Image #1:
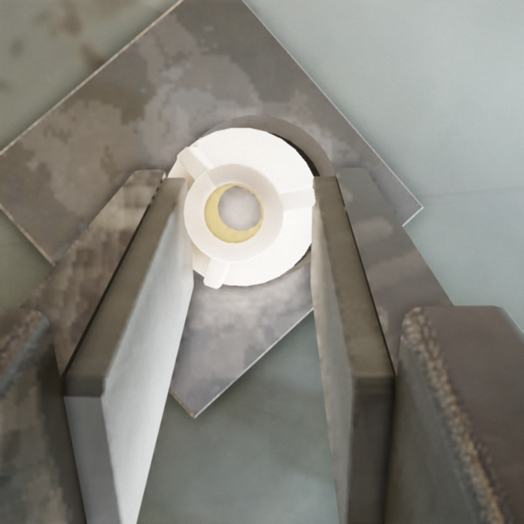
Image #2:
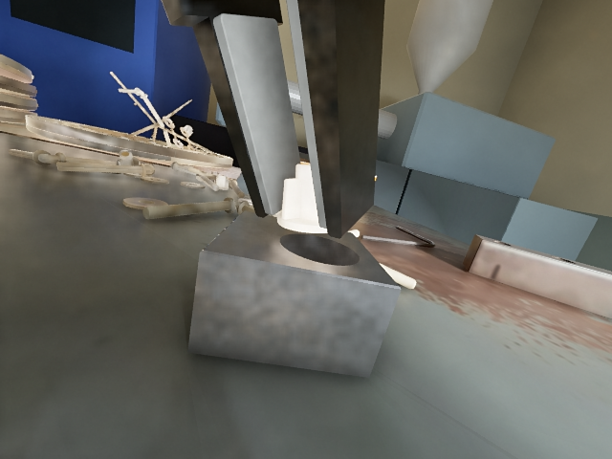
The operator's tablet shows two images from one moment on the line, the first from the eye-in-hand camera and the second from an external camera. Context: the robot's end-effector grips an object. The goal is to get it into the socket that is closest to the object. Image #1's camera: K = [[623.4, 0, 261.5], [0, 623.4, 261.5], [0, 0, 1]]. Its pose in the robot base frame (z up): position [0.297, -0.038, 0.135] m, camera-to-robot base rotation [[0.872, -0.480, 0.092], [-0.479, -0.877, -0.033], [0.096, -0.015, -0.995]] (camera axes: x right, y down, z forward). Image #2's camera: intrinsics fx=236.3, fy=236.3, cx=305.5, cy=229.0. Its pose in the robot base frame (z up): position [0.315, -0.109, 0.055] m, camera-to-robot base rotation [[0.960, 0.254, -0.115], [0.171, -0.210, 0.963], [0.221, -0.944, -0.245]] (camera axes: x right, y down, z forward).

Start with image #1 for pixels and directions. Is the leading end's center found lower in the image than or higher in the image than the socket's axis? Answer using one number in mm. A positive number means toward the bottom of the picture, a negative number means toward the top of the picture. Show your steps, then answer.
Leading end at (241, 207), socket at (258, 197)
Gap along the axis ≈ 8.0 mm
Pushed straight in, it lands at (238, 212)
Its miss has a component of 15.0 px toward the bottom of the picture
Scale that way ≈ 5.96 px/mm
Offset = 15.0 / 5.96 = 2.5 mm
=> +2.5
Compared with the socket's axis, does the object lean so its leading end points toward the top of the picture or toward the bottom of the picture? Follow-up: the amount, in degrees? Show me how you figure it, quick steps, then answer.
Leading end at (241, 207)
10 mm back along its center line: (237, 210)
If it were straight, that would be at (246, 200)
The difference has a component of 10.4 px toward the bottom of the picture
At about 7.22 px/mm, that's 10.4 / 7.22 = 1.4 mm
Its rear end leans asin(1.4 / 10) = 8° that way, so its leading end points toward the top of the picture
=> 8° up
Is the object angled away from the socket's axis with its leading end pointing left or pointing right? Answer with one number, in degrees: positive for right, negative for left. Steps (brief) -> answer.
Leading end at (241, 207)
10 mm back along its center line: (237, 210)
If it were straight, that would be at (246, 200)
The difference has a component of 8.4 px left
At about 7.22 px/mm, that's 8.4 / 7.22 = 1.2 mm
Its rear end leans asin(1.2 / 10) = 7° that way, so its leading end points right
=> +7
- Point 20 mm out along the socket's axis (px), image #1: (271, 180)
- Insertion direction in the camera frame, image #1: [-0.10, 0.01, 1.00]
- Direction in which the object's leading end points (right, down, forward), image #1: [0.02, -0.13, 0.99]
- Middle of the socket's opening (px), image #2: (319, 247)
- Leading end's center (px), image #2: (313, 222)
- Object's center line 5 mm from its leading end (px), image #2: (313, 207)
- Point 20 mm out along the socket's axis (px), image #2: (334, 190)
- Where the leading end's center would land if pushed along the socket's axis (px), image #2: (307, 244)
